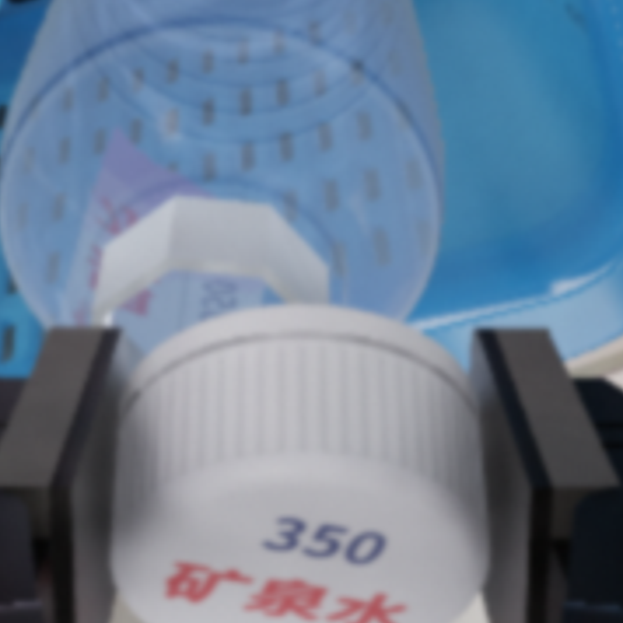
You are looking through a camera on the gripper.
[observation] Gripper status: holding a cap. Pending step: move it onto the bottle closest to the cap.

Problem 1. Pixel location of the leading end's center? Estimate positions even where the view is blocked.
(298, 417)
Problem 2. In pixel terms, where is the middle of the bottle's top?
(208, 362)
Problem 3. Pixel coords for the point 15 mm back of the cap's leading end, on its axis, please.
(300, 560)
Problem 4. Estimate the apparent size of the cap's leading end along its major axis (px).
358 px
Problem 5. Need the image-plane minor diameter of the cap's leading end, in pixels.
213 px
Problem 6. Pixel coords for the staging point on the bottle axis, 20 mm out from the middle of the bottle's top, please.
(198, 481)
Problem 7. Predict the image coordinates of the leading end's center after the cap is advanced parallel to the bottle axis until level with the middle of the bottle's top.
(298, 276)
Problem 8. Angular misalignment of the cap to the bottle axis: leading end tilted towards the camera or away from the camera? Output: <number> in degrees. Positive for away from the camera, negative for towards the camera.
-16.7
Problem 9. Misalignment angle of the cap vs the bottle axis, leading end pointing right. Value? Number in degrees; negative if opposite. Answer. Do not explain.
-1.1
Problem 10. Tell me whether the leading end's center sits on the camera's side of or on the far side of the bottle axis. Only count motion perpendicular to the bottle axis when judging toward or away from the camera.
Camera's side
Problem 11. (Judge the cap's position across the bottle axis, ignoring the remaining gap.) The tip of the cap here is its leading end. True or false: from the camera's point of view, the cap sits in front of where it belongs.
True
